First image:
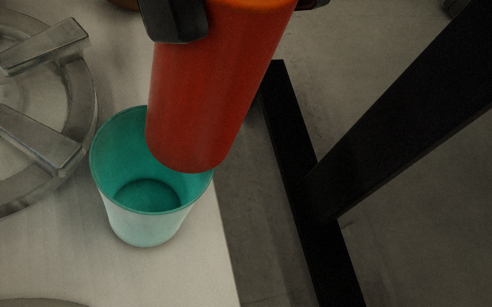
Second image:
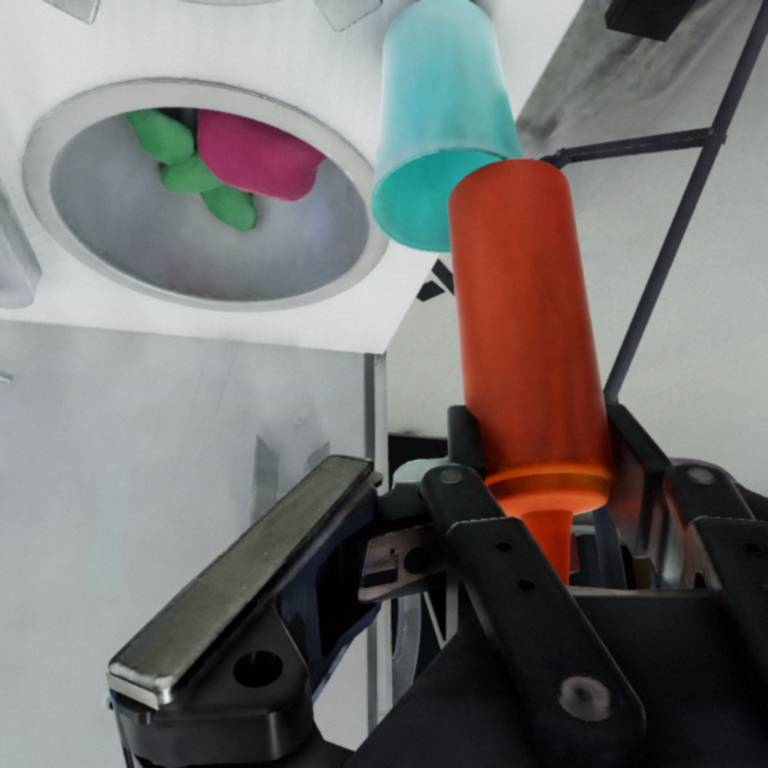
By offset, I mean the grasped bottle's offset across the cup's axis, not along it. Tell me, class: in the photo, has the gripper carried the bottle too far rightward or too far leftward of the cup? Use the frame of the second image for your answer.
It has carried it too far rightward.
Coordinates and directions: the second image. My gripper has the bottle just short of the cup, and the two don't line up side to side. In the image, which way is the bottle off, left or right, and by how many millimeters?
Right, 16.8 mm
